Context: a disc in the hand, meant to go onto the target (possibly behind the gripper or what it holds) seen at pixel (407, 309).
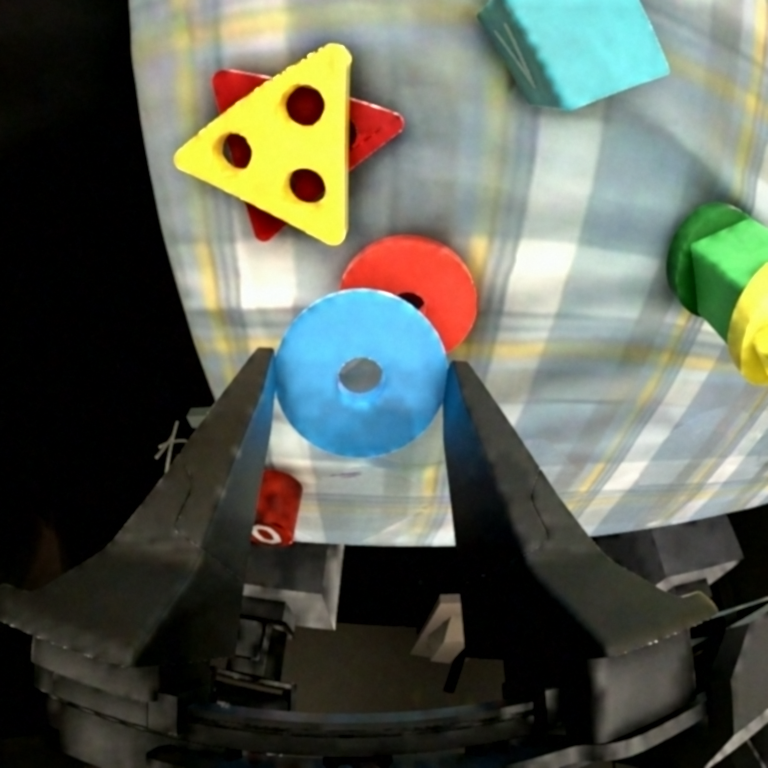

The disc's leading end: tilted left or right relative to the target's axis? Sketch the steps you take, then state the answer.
Leading end at [360, 371]
10 mm back along its center line: [361, 383]
If it were straight, that would be at [356, 397]
The difference has a component of 4.5 px right
At about 4.09 px/mm, that's 4.5 / 4.09 = 1.1 mm
Its tail end leans asin(1.1 / 10) = 6° that way, so its leading end points left
=> Left
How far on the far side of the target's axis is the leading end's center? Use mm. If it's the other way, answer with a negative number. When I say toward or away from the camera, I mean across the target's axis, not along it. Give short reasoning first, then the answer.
Leading end at [360, 371], target at [407, 309]
Gap along the axis ≈ 27.0 mm
Pushed straight on, it lands at [368, 318]
Its miss has a component of 12.5 px away from the camera
Scale that way ≈ 2.7 px/mm
Offset = 12.5 / 2.7 = 4.6 mm
=> 4.6
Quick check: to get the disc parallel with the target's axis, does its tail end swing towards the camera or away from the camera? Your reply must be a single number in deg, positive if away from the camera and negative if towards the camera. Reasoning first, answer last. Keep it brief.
Leading end at [360, 371]
10 mm back along its center line: [361, 383]
If it were straight, that would be at [356, 397]
The difference has a component of 11.8 px towards the camera
At about 3.04 px/mm, that's 11.8 / 3.04 = 3.9 mm
Its tail end leans asin(3.9 / 10) = 23° that way, so its leading end points away from the camera
=> 23
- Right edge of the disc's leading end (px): [441, 375]
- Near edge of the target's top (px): [414, 243]
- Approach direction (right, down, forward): [0.05, -0.65, 0.76]
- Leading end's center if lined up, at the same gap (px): [407, 361]
